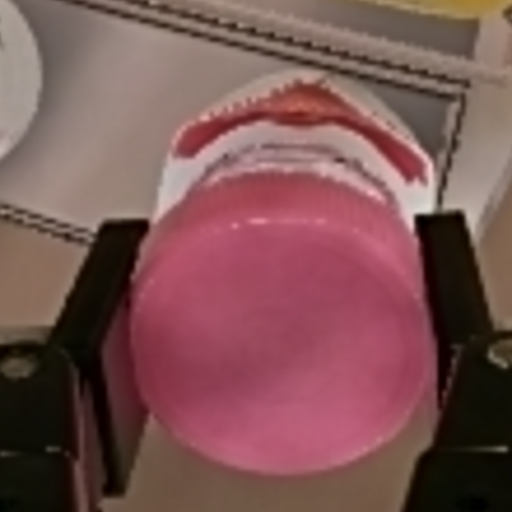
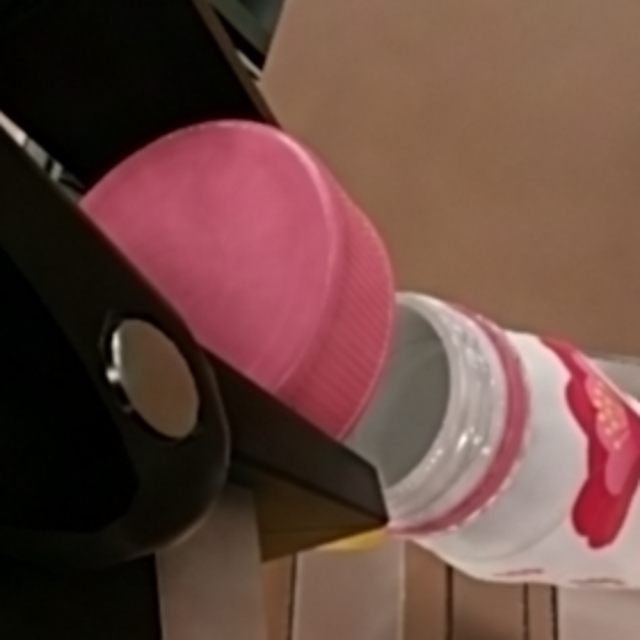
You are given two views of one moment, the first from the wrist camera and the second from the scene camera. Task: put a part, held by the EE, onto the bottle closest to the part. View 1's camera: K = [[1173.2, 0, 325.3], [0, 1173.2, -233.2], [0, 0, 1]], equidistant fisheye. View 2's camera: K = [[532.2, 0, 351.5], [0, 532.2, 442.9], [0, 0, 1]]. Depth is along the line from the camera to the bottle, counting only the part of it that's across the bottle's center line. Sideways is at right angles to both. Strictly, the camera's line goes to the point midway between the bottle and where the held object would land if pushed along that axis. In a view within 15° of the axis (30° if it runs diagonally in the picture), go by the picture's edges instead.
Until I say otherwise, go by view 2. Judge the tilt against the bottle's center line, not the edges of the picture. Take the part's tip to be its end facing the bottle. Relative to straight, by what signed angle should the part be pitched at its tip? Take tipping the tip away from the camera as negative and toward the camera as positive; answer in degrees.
+13°
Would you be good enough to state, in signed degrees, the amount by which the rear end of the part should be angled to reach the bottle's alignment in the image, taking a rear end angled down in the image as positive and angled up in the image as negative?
+9°
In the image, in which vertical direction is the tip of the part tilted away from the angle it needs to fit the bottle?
Down
